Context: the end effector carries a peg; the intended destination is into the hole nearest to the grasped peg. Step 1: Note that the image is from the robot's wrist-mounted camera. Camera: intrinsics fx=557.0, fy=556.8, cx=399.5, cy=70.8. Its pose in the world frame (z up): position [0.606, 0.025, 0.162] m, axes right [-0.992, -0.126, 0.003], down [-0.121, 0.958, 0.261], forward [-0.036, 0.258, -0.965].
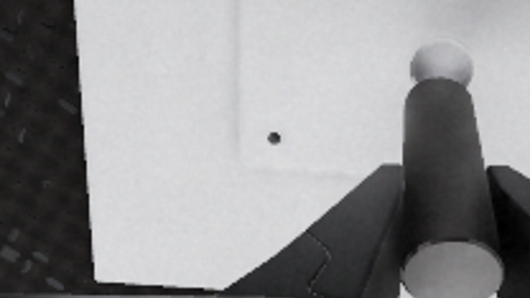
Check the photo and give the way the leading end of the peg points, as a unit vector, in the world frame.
[0.01, -0.24, -0.97]
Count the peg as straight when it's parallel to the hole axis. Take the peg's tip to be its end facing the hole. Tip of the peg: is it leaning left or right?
Right.
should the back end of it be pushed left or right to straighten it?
right
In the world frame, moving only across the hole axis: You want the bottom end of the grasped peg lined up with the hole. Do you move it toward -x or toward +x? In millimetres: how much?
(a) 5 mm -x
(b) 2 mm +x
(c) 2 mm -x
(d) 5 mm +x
c
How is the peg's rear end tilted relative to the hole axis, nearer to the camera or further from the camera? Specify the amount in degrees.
further, 13°
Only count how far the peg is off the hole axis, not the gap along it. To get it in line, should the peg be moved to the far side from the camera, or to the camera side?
To the camera side, 1 mm.
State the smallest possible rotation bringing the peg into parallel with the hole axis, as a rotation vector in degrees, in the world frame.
[14, 1, 0]
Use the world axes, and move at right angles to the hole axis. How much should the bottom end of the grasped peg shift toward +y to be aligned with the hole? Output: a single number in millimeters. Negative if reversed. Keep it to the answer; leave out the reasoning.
-3
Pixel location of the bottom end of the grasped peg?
(438, 106)
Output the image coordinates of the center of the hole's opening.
(441, 69)
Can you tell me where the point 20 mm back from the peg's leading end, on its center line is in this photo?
(442, 159)
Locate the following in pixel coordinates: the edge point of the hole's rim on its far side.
(449, 99)
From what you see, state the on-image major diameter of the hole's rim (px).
63 px
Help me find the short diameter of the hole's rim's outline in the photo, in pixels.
60 px
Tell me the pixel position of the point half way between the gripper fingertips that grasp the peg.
(435, 190)
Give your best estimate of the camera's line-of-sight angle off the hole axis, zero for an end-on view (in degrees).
16°
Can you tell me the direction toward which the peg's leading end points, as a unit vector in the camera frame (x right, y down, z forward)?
[0.02, -0.48, 0.88]
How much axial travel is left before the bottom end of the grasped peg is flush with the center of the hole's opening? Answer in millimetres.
Unclear at this size: about 14 to 30 mm. A closer look would help.
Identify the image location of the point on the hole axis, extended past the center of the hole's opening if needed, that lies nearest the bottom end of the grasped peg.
(449, 97)
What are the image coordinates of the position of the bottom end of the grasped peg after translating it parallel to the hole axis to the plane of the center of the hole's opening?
(432, 77)
